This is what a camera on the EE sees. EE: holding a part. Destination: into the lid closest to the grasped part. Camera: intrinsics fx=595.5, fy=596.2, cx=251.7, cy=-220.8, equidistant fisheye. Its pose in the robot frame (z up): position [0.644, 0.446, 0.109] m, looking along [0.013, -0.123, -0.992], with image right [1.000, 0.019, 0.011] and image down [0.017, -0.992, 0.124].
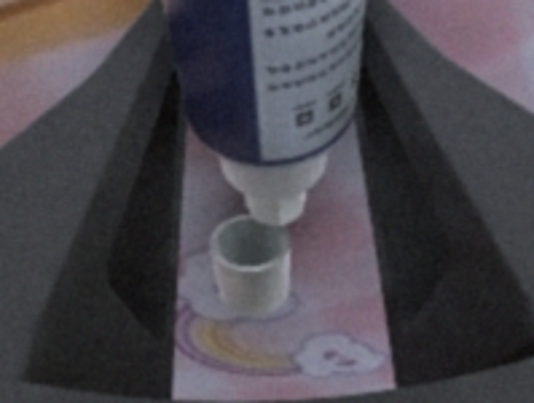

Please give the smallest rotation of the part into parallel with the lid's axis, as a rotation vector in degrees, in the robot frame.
[-14, -1, -1]
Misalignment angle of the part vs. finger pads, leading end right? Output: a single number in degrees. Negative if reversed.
0
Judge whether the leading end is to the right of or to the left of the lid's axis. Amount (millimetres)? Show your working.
Leading end at (276, 202), lid at (249, 241)
Gap along the axis ≈ 4.7 mm
Pushed straight in, it lands at (276, 214)
Its miss has a component of 28.3 px right
Scale that way ≈ 4.32 px/mm
Offset = 28.3 / 4.32 = 6.6 mm
Final answer: 6.6 mm right
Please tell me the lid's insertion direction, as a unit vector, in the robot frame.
[0.06, -1.00, 0.00]
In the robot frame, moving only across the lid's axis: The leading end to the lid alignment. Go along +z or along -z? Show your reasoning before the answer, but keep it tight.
Move right ≈ -6.5 mm, along [1.00, 0.06, -0.02]
Move to the far side ≈ -8.7 mm, along [-0.02, 0.00, -1.00]
z: -6.5 × -0.02 + -8.7 × -1.0 = 8.8 mm
Final answer: +z
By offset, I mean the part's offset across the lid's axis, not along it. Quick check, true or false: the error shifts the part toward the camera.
False
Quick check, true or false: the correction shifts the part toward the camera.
True
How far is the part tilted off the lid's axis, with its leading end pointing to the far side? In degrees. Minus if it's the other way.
14
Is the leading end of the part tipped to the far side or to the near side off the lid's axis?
far side
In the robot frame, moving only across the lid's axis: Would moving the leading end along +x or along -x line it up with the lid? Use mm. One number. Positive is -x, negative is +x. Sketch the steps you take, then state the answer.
Move right ≈ -6.5 mm, along [1.00, 0.06, -0.02]
Move to the far side ≈ -8.7 mm, along [-0.02, 0.00, -1.00]
x: -6.5 × 1.0 + -8.7 × -0.02 = -6.3 mm
Final answer: 6.3
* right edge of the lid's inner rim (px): (284, 239)
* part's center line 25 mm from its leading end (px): (273, 147)
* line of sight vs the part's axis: 28°
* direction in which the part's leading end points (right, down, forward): [0.05, 0.93, 0.36]
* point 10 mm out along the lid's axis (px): (247, 215)
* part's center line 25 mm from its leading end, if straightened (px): (273, 127)
